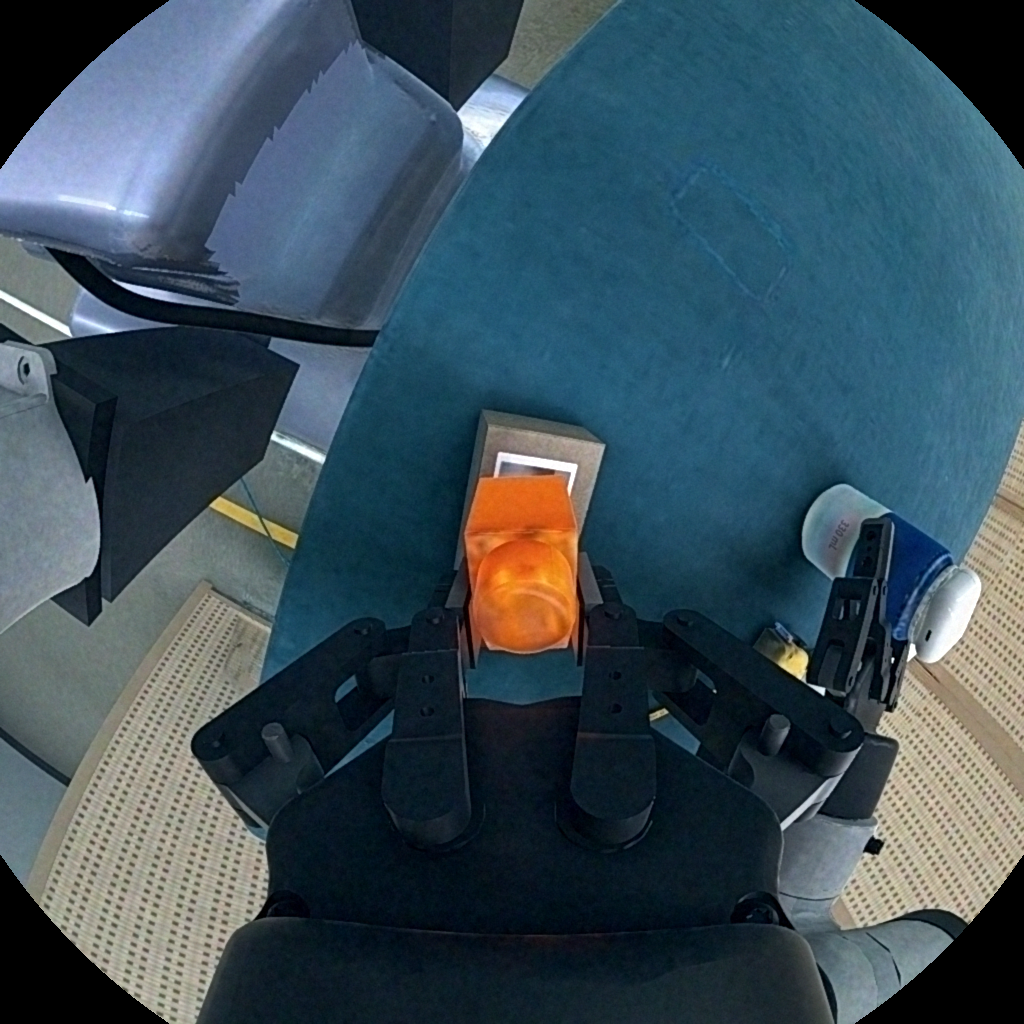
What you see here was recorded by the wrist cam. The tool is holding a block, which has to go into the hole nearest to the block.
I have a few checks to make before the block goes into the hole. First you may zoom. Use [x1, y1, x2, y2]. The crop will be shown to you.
[330, 400, 710, 780]
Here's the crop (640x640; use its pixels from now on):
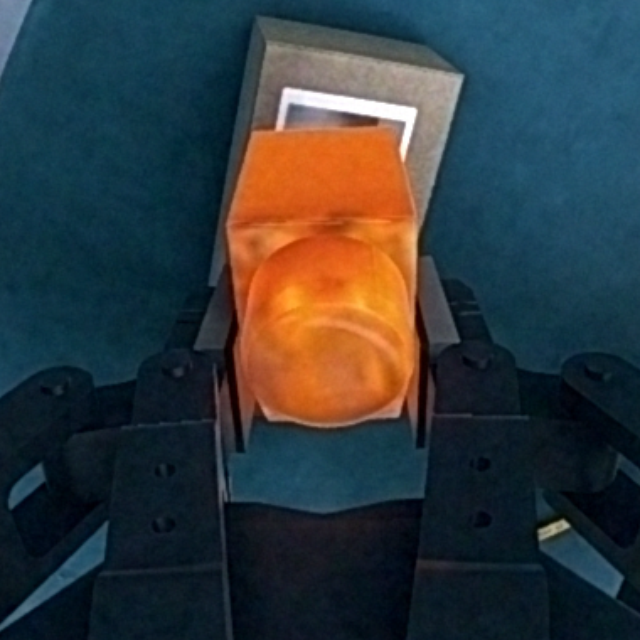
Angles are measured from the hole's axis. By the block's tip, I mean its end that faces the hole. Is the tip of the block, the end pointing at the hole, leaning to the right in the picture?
Yes
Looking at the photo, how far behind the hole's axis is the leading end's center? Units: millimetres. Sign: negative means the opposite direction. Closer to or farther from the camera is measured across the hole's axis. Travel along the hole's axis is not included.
-6
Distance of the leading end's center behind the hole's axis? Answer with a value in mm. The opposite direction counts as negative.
-6
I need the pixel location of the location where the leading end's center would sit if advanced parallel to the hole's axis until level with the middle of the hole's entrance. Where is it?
(311, 205)
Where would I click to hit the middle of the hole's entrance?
(322, 225)
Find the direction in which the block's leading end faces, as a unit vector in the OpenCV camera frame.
[0.03, -0.42, 0.91]
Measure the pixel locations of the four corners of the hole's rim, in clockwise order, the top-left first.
(288, 102), (407, 121), (351, 327), (245, 318)
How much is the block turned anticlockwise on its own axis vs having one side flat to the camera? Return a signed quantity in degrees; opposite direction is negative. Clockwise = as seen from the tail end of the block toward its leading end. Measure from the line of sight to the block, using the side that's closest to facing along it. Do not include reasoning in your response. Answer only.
+2
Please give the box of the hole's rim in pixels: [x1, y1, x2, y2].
[245, 102, 407, 327]
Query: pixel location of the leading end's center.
(328, 257)
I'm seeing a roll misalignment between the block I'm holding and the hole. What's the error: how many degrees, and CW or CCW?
14° CCW
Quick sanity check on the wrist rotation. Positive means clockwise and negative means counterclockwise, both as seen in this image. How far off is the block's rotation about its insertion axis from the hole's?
-14°
